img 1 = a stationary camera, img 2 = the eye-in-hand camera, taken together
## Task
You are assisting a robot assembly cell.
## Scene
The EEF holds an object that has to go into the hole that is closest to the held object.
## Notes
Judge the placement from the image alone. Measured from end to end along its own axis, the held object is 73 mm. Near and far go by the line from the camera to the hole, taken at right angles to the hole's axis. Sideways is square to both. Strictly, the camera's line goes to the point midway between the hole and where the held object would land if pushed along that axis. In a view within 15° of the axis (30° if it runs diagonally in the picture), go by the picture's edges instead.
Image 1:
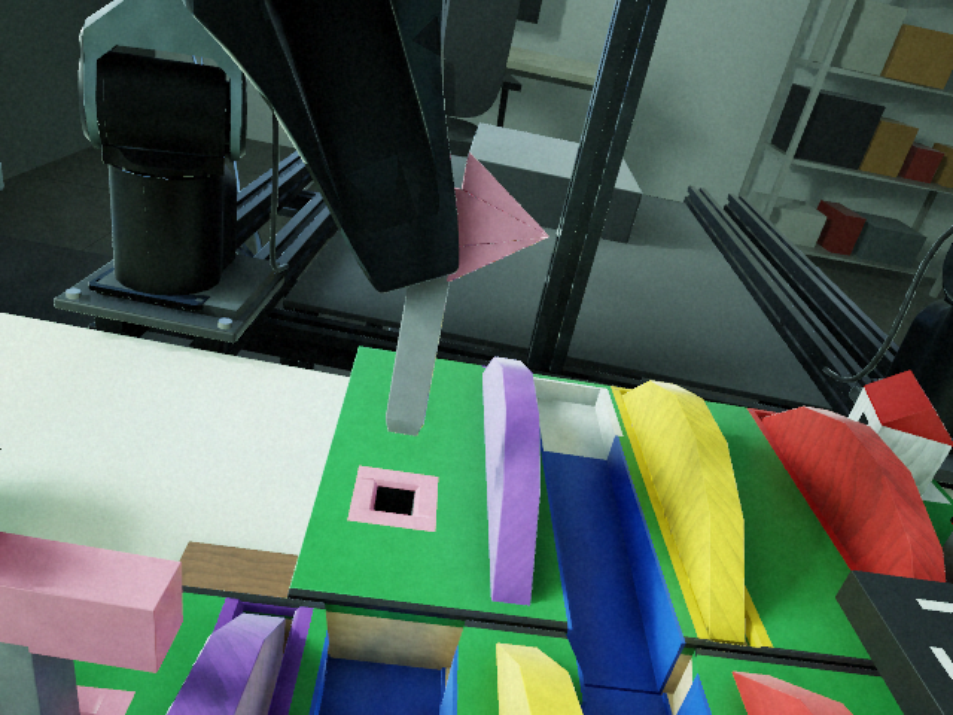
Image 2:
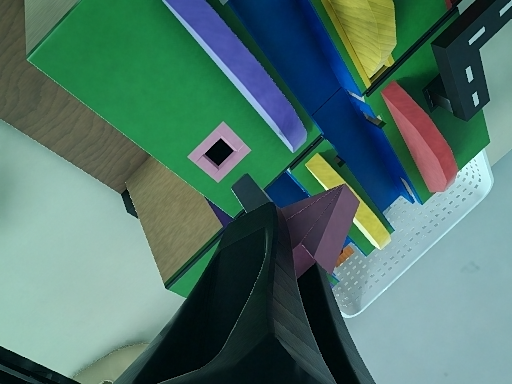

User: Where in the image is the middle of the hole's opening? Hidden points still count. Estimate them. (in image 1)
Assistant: (395, 497)
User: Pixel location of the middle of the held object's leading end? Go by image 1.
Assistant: (403, 429)
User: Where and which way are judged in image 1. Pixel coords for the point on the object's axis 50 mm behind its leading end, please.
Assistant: (435, 242)
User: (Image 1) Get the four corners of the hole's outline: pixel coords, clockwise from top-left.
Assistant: (376, 480), (418, 486), (415, 514), (371, 508)
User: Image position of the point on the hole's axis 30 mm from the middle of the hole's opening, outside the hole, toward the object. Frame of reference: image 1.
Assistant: (410, 410)
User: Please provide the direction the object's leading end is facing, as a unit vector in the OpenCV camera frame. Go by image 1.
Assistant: [-0.19, 0.95, 0.24]
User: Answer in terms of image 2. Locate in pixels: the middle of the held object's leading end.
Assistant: (243, 184)
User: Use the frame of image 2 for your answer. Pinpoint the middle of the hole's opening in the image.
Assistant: (220, 153)
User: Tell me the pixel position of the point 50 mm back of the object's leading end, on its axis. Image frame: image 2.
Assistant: (283, 238)
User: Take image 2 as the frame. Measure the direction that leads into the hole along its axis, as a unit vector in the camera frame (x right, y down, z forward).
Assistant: [-0.44, -0.53, 0.73]
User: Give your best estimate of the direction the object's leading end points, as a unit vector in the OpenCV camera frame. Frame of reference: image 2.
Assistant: [-0.30, -0.38, 0.88]
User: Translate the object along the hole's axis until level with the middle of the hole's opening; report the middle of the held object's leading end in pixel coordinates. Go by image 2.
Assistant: (222, 158)
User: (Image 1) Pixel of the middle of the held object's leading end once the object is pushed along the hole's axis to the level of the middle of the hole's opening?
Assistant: (390, 503)
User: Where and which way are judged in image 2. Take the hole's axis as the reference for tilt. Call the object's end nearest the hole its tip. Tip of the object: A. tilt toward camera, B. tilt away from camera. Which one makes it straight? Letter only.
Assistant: A
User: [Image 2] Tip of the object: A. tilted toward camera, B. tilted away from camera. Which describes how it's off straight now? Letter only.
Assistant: B
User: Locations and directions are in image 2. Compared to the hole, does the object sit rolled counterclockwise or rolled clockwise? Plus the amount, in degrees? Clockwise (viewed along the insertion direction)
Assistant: clockwise, 1°
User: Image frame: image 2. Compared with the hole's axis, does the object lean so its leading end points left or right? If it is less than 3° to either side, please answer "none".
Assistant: none
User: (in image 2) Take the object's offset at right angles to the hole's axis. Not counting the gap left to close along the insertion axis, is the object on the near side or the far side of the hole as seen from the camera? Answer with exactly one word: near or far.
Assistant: far
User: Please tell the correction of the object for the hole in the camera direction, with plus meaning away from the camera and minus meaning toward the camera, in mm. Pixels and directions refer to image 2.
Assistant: -3 mm
